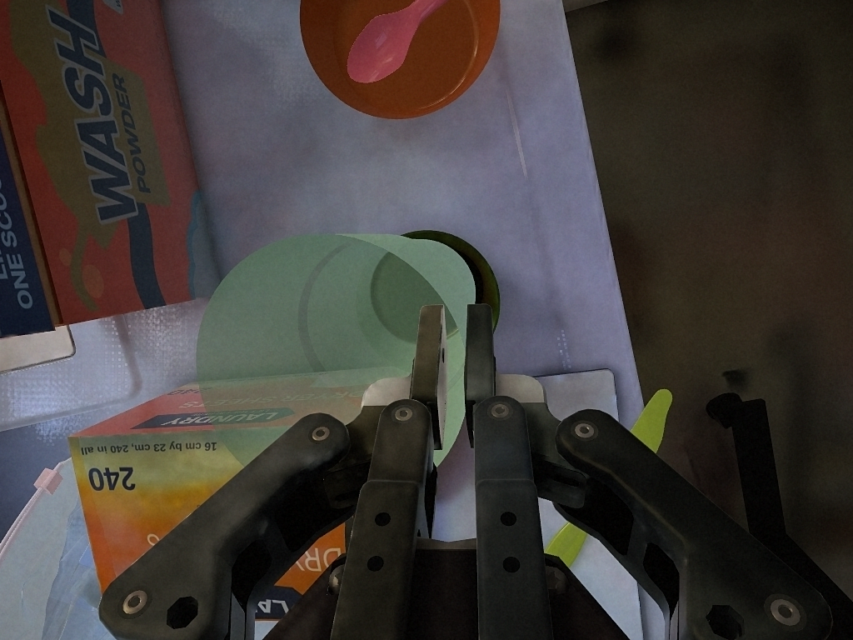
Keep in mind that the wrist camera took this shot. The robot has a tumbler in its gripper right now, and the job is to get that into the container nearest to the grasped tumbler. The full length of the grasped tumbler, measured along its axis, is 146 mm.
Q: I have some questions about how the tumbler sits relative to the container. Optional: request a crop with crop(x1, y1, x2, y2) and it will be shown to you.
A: crop(240, 150, 560, 470)
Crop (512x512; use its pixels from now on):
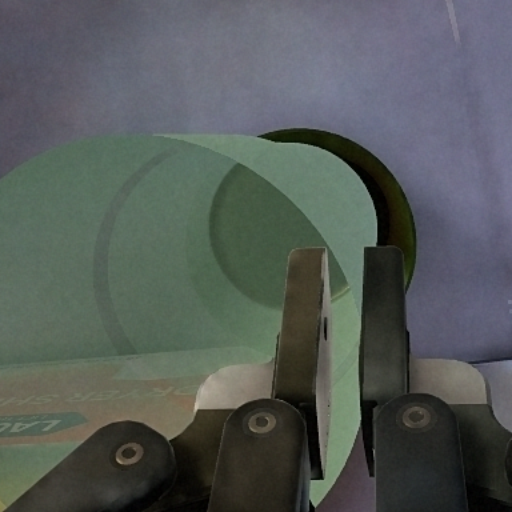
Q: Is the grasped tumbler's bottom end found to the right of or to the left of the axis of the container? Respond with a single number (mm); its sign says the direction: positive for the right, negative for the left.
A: -0.2
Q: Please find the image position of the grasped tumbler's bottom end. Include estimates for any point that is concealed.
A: [293, 227]
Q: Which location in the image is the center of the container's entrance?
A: [299, 246]
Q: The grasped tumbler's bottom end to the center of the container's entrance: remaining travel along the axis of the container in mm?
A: Unclear when looking along the axis: about 12 to 46 mm. A look from the side would settle it.
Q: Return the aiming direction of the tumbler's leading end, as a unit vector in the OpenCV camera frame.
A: [0.18, -0.20, 0.96]
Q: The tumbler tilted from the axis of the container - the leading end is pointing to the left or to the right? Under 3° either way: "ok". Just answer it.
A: Right
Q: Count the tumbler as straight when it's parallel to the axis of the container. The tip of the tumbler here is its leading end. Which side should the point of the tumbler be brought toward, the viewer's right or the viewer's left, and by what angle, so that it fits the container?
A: The viewer's left, 4°
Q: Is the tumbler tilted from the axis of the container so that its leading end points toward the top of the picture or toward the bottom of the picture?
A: Up
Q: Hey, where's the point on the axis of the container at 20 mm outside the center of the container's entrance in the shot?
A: [293, 252]
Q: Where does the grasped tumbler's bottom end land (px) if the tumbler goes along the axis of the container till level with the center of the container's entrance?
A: [299, 223]
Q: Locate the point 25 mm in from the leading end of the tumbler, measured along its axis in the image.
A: [277, 241]
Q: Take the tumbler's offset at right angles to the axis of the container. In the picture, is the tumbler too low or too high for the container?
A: It's too high in the picture.
